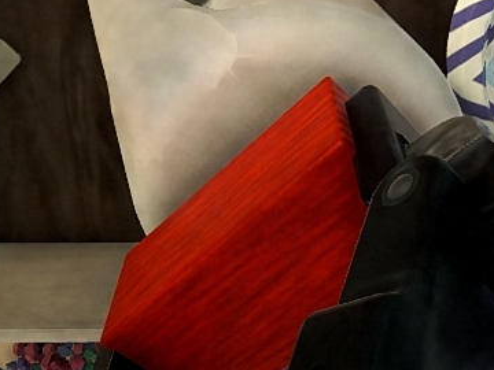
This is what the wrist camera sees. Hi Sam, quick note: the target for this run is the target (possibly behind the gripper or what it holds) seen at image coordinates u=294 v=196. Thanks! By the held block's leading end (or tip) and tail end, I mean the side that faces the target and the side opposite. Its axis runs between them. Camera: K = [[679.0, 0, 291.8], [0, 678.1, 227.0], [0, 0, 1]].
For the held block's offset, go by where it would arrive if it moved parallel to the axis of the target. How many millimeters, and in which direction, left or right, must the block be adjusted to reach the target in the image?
6 mm, right

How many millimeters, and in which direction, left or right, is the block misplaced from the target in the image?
6 mm, left

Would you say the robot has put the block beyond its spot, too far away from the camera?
Yes

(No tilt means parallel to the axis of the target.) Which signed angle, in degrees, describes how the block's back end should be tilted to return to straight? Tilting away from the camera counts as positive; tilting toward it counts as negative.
-7°

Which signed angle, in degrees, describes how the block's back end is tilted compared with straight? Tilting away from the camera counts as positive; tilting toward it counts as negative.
+7°

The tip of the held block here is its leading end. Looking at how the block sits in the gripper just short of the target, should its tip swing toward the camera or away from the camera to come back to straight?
Its tip should swing 7° away from the camera.
